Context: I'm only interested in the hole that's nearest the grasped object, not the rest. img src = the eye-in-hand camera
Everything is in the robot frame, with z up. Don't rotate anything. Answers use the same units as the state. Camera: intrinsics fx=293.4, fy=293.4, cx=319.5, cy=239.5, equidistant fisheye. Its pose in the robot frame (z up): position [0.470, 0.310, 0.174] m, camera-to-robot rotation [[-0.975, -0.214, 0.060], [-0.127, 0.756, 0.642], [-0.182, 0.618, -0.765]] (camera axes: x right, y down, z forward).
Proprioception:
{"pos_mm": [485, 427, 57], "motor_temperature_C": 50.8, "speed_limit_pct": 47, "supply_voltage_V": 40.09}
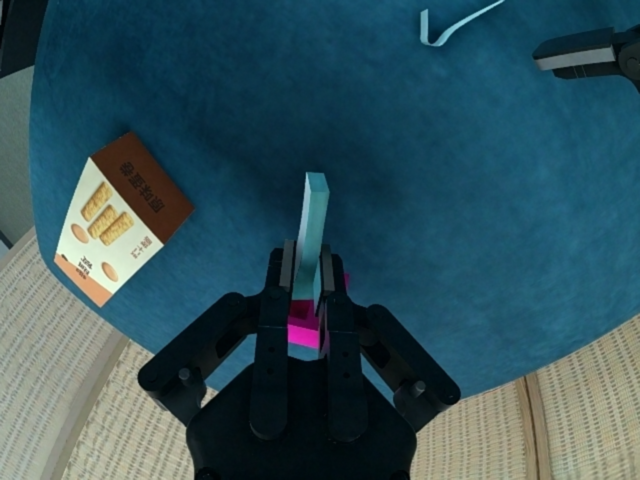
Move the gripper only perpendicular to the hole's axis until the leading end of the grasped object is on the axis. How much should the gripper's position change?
[1, 0, -9]
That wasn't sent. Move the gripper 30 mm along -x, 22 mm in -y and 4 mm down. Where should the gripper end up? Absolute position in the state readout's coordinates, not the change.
[455, 405, 53]
